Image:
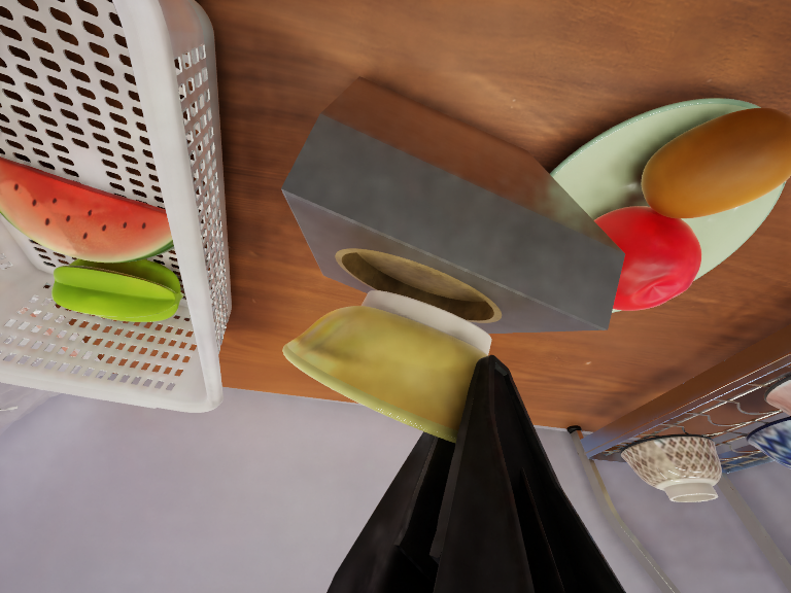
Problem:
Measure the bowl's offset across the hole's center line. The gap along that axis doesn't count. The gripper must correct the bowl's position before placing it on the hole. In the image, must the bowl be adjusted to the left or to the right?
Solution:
To the left
